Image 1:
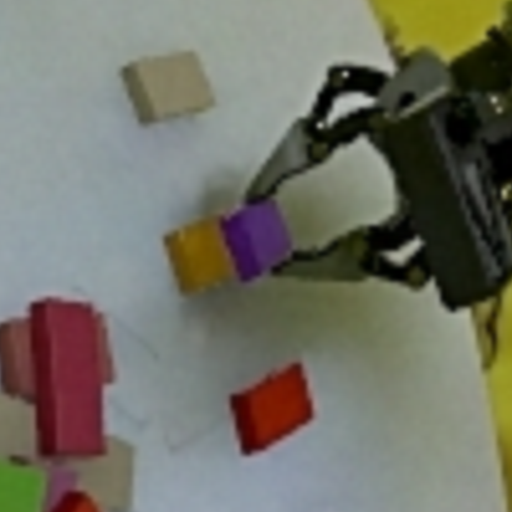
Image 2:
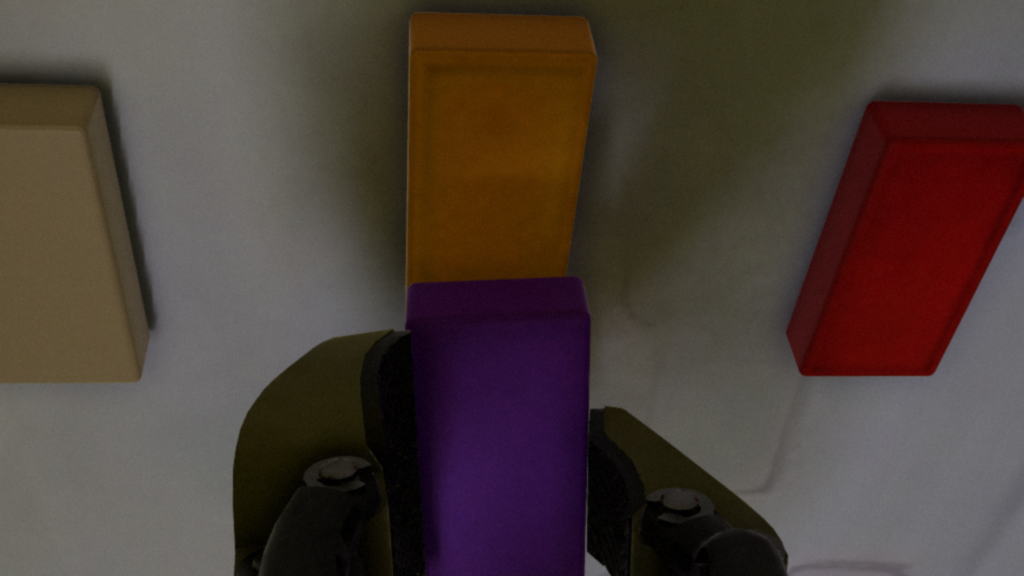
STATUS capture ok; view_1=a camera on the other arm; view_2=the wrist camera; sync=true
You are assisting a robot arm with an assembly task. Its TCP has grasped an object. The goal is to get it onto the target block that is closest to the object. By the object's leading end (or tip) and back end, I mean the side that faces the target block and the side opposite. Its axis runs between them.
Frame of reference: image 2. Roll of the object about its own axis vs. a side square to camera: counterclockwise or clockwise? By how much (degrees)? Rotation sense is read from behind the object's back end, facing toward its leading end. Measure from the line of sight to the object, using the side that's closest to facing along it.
2.3 deg clockwise
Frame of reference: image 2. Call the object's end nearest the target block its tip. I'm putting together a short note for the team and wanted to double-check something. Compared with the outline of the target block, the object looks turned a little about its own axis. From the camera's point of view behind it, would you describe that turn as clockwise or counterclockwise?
Counterclockwise
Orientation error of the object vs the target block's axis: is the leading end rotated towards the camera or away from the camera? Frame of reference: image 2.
away
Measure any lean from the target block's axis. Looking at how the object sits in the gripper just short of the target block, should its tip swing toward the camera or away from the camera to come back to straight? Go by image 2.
Its tip should swing 12.7° toward the camera.
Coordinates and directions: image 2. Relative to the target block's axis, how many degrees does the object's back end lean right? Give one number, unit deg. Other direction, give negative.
-0.4
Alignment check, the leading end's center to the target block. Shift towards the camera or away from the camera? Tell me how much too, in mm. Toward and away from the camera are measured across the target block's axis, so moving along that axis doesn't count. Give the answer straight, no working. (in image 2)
19.0 mm towards
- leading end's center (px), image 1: (246, 240)
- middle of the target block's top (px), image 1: (235, 240)
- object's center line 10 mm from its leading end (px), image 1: (263, 232)
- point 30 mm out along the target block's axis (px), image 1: (279, 222)
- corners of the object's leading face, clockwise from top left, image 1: (216, 221), (251, 199), (274, 257), (240, 285)
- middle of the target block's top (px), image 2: (488, 269)
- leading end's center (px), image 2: (498, 420)
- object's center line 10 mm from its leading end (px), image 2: (501, 456)
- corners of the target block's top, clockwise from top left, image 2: (408, 50), (601, 54), (546, 428), (403, 430)
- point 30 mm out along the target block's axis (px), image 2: (499, 395)
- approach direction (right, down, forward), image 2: [-0.08, -0.69, 0.72]
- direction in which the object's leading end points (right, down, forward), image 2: [-0.06, -0.51, 0.86]
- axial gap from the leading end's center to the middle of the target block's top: 19.4 mm
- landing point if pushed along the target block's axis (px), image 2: (491, 342)
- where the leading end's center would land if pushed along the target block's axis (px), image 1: (217, 252)
